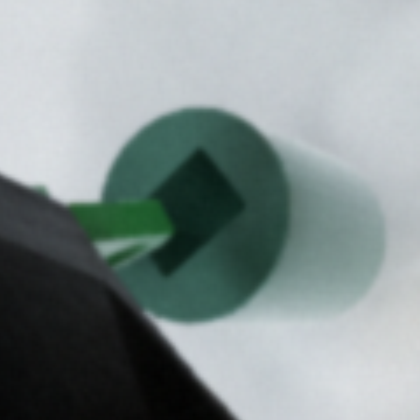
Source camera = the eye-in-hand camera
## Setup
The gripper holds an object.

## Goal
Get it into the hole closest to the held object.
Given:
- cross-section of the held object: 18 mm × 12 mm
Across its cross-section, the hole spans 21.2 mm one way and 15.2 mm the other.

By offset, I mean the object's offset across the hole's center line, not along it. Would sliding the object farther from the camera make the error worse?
No
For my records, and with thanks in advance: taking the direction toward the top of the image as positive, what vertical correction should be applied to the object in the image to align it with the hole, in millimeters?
+5.9 mm
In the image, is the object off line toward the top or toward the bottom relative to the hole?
Toward the bottom
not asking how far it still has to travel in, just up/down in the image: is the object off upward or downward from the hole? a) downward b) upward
a
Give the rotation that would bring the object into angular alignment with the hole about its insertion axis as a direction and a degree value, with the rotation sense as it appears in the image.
anticlockwise 12.8 deg
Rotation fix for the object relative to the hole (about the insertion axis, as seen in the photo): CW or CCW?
CCW
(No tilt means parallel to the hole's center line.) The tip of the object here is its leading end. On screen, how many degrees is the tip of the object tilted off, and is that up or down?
7.4°, up
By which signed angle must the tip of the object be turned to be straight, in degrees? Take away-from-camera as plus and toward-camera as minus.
-8.9°
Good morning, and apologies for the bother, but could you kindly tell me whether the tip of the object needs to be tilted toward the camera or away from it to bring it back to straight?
Toward
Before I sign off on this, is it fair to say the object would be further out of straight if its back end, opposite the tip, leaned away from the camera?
No
